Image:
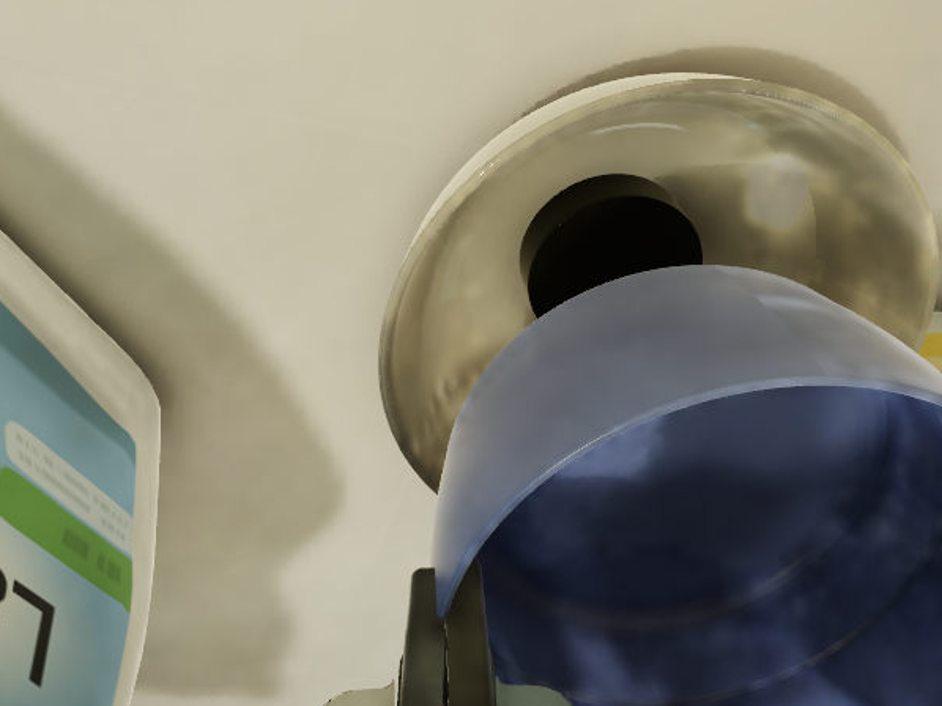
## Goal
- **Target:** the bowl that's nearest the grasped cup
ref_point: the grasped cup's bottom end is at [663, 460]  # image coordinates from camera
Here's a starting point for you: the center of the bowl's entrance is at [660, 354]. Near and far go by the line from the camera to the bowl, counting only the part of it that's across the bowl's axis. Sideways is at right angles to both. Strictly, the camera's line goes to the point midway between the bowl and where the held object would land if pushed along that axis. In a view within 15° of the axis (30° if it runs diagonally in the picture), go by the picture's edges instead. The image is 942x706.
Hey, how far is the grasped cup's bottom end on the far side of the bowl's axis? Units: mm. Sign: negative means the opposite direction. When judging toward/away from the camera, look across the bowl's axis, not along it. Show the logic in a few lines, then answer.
Leading end at [663, 460], bowl at [660, 354]
Gap along the axis ≈ 38.6 mm
Pushed straight in, it lands at [616, 355]
Its miss has a component of 17.5 px closer to the camera
Scale that way ≈ 3.08 px/mm
Offset = 17.5 / 3.08 = 5.7 mm
Answer: -5.7
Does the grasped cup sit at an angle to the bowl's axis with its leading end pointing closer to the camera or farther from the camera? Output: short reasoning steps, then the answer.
Leading end at [663, 460]
50 mm back along its center line: [742, 636]
If it were straight, that would be at [749, 653]
The difference has a component of 17.3 px closer to the camera
At about 3.38 px/mm, that's 17.3 / 3.38 = 5.1 mm
Its tail end leans asin(5.1 / 50) = 6° that way, so its leading end points farther from the camera
Answer: farther
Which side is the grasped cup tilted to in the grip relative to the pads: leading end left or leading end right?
left
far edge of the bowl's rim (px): [735, 516]
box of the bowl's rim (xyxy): [393, 92, 930, 542]
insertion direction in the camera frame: [-0.11, -0.59, 0.80]
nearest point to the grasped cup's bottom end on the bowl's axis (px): [713, 458]
